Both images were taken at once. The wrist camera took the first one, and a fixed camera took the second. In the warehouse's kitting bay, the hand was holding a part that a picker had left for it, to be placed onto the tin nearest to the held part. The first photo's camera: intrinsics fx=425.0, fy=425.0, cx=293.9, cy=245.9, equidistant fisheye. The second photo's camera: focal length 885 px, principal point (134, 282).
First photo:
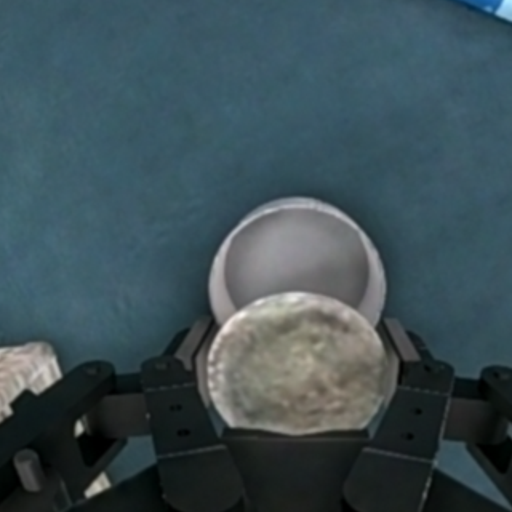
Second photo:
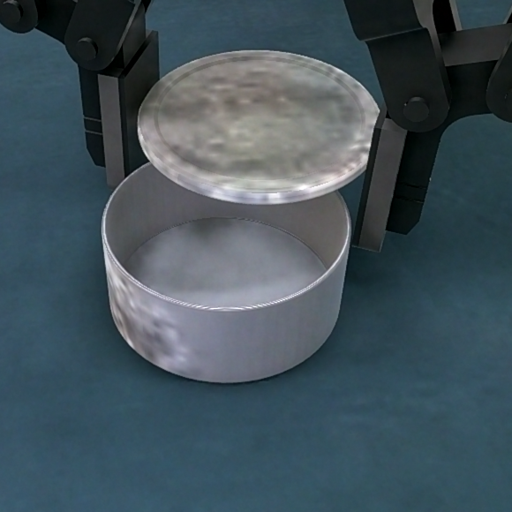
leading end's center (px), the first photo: (297, 377)
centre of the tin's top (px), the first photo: (297, 293)
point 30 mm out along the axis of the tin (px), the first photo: (298, 329)
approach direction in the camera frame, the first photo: [0.00, -0.20, 0.98]
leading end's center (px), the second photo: (257, 125)
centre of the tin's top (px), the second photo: (224, 218)
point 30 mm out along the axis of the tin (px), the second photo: (226, 109)
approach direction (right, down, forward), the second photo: [0.06, 0.70, 0.71]
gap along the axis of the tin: 8.0 mm
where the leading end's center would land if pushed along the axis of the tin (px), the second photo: (256, 152)
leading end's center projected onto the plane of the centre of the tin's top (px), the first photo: (297, 366)

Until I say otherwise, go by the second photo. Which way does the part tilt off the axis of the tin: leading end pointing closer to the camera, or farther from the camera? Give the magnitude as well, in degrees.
farther, 1 deg

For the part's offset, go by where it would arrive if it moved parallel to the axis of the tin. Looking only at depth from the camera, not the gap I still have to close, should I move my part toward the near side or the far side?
Toward the near side.

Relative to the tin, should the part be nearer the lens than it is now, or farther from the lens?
Nearer

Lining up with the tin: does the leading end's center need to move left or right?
left

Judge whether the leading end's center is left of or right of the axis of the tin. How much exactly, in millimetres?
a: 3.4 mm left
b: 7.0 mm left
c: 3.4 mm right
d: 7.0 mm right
d

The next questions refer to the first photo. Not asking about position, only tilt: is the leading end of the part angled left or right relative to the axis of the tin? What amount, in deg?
right, 1 deg
